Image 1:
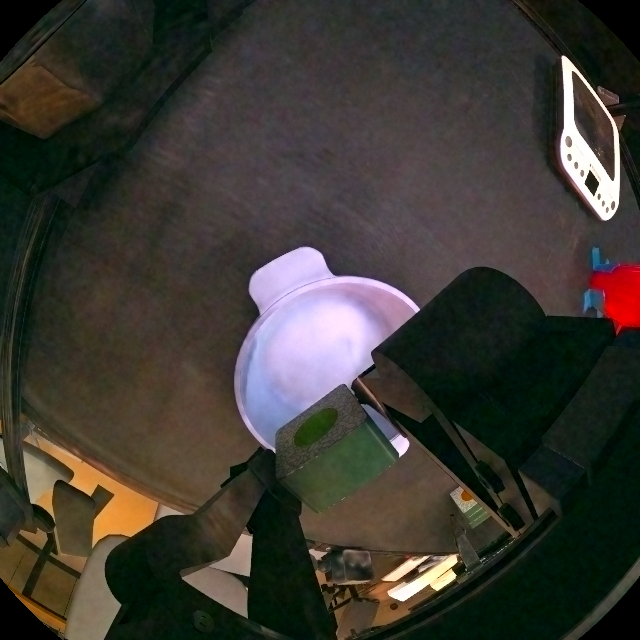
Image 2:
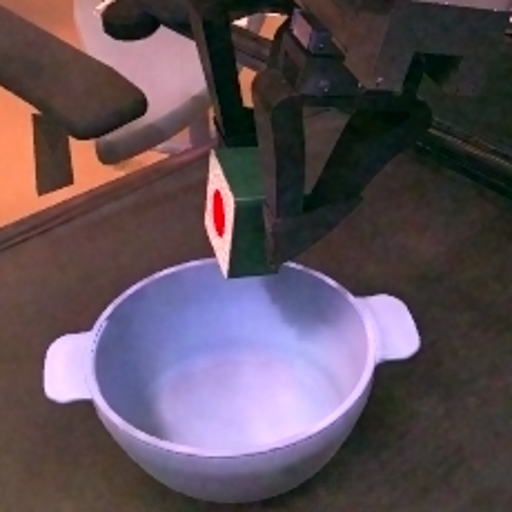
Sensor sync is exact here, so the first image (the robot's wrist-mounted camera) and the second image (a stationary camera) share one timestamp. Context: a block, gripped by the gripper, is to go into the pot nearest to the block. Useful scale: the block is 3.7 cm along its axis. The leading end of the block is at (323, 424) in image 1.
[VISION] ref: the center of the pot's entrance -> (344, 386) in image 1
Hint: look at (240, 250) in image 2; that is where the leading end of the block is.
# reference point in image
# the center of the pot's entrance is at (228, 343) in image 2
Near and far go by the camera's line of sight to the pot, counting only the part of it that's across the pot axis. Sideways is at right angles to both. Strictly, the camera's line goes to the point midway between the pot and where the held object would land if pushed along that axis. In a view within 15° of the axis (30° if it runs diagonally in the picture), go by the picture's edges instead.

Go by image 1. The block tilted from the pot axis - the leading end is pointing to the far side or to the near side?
Far side
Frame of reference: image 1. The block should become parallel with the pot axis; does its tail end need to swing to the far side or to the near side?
Far side
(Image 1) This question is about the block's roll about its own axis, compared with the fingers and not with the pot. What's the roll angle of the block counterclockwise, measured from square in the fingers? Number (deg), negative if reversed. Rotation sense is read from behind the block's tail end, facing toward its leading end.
-3
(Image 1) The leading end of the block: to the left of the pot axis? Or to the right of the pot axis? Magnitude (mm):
Left, 17.0 mm
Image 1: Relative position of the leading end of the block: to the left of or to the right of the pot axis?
Left
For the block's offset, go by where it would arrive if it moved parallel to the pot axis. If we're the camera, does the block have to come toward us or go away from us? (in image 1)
away from us
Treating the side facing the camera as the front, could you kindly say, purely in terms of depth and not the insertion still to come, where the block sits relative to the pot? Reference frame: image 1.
In front of it
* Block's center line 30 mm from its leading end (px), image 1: (336, 460)
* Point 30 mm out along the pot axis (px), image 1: (360, 415)
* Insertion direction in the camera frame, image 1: [-0.17, -0.24, 0.95]
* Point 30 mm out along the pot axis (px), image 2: (223, 286)
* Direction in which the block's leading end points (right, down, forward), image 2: [-0.10, 0.70, 0.70]
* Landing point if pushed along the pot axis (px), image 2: (245, 315)
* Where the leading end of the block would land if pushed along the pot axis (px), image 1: (311, 388)
